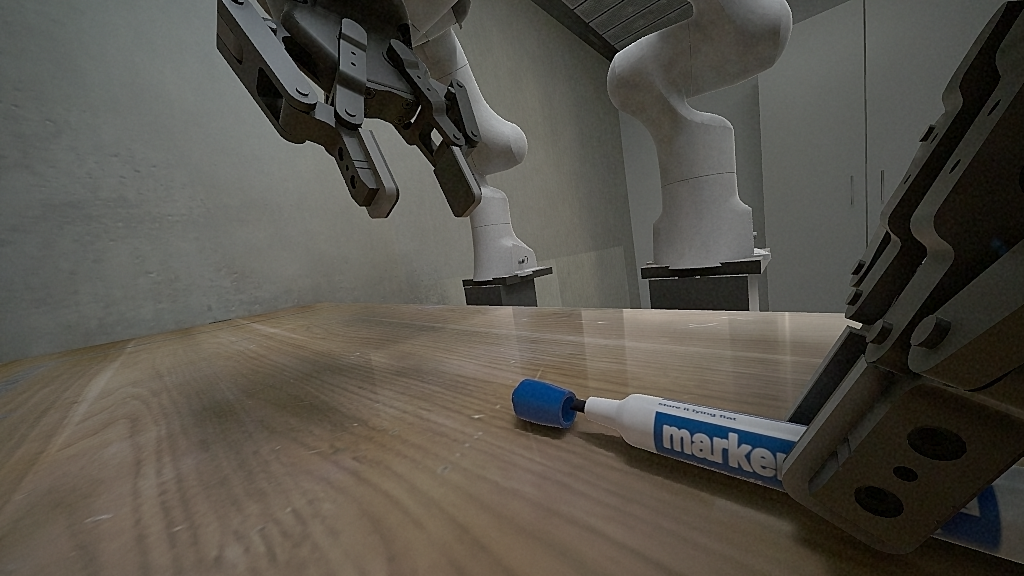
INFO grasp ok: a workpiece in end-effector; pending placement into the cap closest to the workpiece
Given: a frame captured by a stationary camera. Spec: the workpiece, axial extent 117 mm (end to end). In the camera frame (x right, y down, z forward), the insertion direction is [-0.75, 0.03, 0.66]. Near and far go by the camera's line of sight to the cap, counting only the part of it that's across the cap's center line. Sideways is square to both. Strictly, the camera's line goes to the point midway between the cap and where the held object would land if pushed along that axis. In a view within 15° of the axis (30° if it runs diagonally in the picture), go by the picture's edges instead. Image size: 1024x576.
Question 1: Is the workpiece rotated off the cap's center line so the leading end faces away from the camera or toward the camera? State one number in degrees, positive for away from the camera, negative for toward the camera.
0

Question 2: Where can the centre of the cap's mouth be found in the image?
(568, 409)

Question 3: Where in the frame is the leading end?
(570, 405)

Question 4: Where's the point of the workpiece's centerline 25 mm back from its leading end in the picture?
(629, 420)

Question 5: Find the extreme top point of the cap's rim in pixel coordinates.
(571, 396)

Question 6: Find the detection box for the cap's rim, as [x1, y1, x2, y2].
[561, 396, 575, 422]

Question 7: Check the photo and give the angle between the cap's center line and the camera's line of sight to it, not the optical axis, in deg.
60 degrees

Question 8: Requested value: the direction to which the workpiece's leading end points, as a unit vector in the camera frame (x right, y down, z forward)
[-0.75, 0.02, 0.66]

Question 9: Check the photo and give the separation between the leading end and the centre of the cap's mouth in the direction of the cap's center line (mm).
1 mm

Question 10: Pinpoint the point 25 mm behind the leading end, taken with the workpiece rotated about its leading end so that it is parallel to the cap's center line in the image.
(629, 420)

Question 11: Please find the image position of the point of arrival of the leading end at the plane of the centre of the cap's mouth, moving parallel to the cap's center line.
(568, 405)

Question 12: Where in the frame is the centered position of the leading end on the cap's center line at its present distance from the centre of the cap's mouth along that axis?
(570, 409)

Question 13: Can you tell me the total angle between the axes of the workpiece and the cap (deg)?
0 degrees

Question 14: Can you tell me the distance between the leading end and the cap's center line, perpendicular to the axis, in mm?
2 mm
